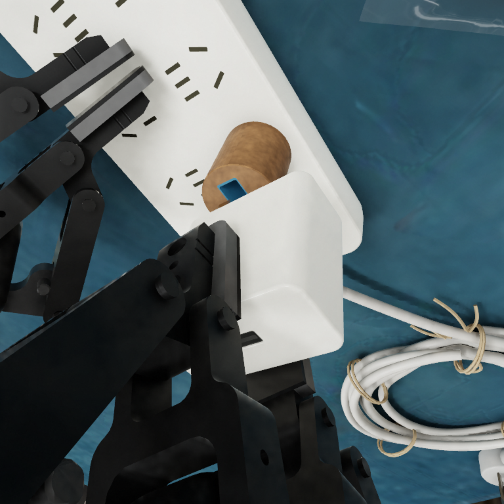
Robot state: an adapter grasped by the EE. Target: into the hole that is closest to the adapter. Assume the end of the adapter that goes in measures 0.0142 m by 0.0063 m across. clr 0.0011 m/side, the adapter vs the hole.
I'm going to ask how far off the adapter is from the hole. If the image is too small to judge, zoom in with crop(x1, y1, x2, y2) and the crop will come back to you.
crop(180, 160, 280, 260)
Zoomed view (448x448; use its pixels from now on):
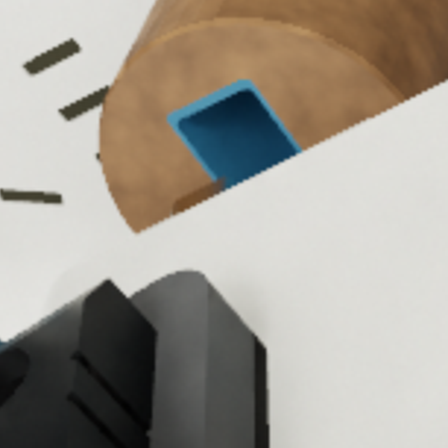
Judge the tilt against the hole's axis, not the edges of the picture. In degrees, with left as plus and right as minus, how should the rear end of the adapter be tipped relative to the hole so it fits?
+4.4°
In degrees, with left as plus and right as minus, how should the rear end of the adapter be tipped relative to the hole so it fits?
+4.4°
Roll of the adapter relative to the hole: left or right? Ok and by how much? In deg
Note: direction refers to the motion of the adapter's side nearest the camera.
Left, 0.4 deg
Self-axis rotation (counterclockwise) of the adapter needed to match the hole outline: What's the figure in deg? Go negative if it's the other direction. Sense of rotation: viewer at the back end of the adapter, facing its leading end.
-0.4
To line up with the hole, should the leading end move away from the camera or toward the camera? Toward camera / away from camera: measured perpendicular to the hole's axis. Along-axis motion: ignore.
Toward
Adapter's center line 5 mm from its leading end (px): (238, 278)
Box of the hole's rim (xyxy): [174, 86, 352, 258]
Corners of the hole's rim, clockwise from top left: (174, 122), (249, 86), (352, 226), (277, 258)
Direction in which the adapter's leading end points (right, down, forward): [0.14, -0.68, 0.72]
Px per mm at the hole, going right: 11.3
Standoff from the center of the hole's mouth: 4.6 mm
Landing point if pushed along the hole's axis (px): (260, 212)
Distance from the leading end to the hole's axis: 4.1 mm
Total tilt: 4.5 deg
